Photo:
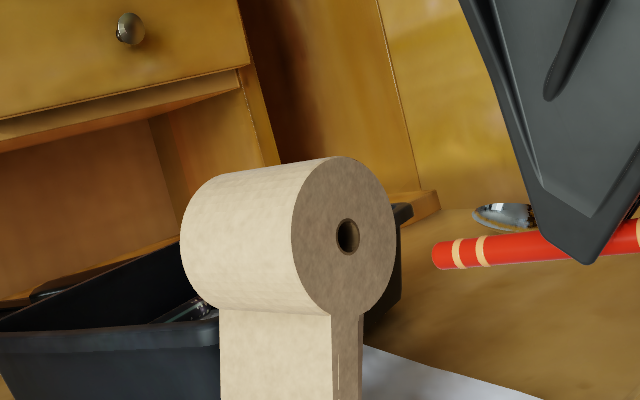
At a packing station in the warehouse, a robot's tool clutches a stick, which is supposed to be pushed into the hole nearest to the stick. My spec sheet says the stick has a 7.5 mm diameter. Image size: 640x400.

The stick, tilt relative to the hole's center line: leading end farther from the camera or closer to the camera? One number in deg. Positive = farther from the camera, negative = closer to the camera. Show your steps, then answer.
Leading end at (437, 256)
30 mm back along its center line: (546, 244)
If it were straight, that would be at (549, 254)
The difference has a component of 1.4 px closer to the camera
At about 1.91 px/mm, that's 1.4 / 1.91 = 0.7 mm
Its tail end leans asin(0.7 / 30) = 1° that way, so its leading end points farther from the camera
Answer: 1
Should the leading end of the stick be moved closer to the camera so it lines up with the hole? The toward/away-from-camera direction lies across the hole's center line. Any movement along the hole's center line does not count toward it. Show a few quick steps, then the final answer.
Leading end at (437, 256), hole at (348, 236)
Gap along the axis ≈ 28.0 mm
Pushed straight in, it lands at (354, 257)
Its miss has a component of 6.1 px farther from the camera
Scale that way ≈ 2.27 px/mm
Offset = 6.1 / 2.27 = 2.7 mm
Answer: yes
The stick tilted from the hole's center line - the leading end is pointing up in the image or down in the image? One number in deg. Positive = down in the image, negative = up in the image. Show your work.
Leading end at (437, 256)
30 mm back along its center line: (546, 244)
If it were straight, that would be at (549, 254)
The difference has a component of 9.4 px up in the image
At about 4.41 px/mm, that's 9.4 / 4.41 = 2.1 mm
Its tail end leans asin(2.1 / 30) = 4° that way, so its leading end points down in the image
Answer: 4
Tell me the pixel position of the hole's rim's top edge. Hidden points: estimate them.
(347, 221)
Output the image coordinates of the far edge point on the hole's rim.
(358, 236)
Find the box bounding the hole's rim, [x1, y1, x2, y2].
[337, 221, 358, 252]
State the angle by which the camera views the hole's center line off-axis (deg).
49°
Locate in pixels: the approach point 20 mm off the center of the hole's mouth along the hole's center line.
(405, 234)
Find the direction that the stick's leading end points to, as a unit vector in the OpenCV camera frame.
[-0.71, 0.14, 0.69]
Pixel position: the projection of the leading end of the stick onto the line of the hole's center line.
(430, 233)
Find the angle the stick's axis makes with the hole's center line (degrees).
4°
